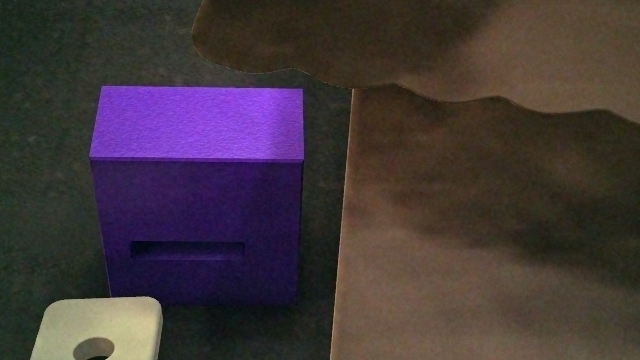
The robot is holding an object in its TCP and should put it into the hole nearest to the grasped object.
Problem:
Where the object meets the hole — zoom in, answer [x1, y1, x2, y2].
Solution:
[10, 20, 350, 360]
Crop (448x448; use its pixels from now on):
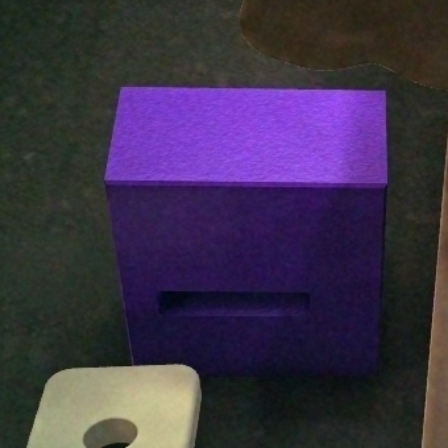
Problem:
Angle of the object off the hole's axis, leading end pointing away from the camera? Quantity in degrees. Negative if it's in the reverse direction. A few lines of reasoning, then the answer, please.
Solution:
If it were straight, the object would be seen about 52° from end-on
It's seen about 39° from end-on
Its back end leans 52 - 39 = 13° closer to the camera, so its leading end points farther from the camera
So: 13
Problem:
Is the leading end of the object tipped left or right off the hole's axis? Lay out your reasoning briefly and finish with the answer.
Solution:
Leading end at (125,376)
10 mm back along its center line: (118,408)
If it were straight, that would be at (119,417)
The difference has a component of 2.1 px left
At about 5.32 px/mm, that's 2.1 / 5.32 = 0.4 mm
Its back end leans asin(0.4 / 10) = 2° that way, so its leading end points right
So: right
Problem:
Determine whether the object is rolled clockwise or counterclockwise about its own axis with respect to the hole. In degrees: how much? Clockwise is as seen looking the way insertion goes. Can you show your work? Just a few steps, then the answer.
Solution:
Across its leading end, its midline runs from (58,379) to (193,372)
Matched to the hole, that would run from (57,375) to (193,376)
So it's rolled about 4° counterclockwise
So: 4° counterclockwise
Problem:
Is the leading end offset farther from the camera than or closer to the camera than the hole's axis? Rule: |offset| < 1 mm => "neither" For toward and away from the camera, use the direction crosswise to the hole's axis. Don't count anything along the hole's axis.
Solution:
farther
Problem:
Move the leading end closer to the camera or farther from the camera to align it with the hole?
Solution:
closer
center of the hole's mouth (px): (233,304)
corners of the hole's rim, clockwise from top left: (155,291), (309,292), (310,316), (158,315)
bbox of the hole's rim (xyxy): [155, 291, 310, 316]
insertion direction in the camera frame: [-0.03, -0.71, 0.71]
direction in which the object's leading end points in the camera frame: [-0.03, -0.52, 0.85]
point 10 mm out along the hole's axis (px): (230,341)
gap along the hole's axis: 16.7 mm
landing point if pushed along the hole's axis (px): (135,311)
